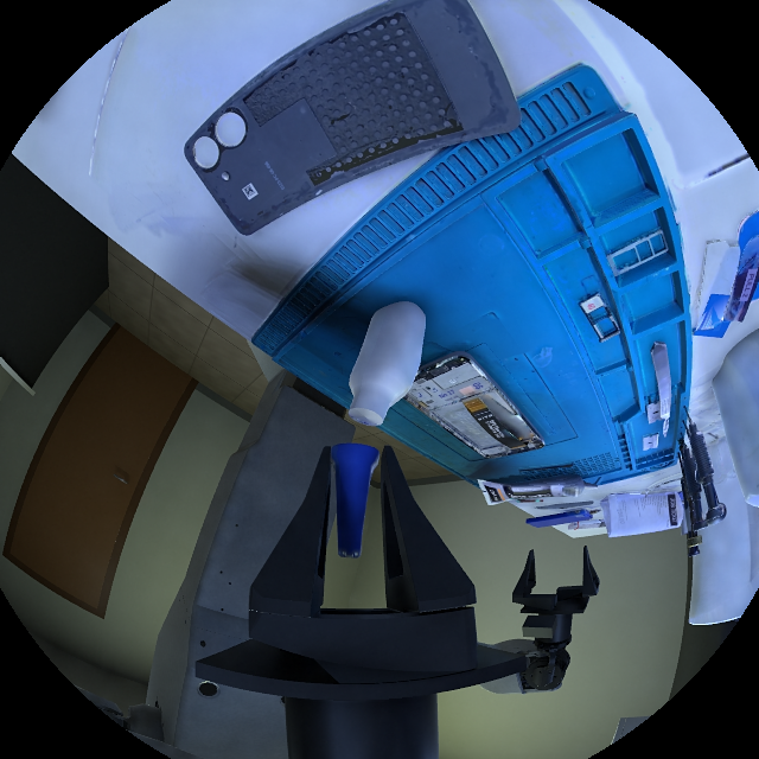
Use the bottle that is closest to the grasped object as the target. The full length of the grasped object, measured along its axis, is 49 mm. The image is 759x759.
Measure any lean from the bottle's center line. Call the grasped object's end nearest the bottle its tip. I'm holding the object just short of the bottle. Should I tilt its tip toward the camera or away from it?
Away from the camera.
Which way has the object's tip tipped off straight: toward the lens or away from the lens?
Toward the lens, by 2°.
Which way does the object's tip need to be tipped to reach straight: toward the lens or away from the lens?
Away from the lens, by 2°.
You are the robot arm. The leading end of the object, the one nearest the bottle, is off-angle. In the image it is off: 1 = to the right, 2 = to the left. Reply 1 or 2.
2
